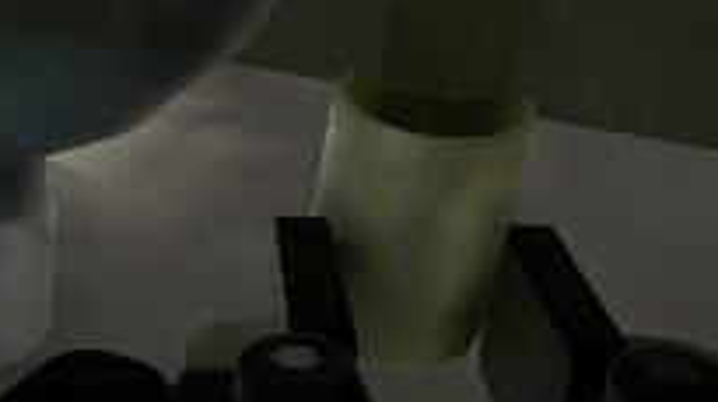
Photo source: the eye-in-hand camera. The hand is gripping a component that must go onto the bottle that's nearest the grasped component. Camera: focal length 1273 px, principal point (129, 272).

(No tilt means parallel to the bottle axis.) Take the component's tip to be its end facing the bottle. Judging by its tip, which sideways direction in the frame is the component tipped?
Right
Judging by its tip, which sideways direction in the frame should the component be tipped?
Left
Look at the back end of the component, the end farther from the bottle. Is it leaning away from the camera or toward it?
Away
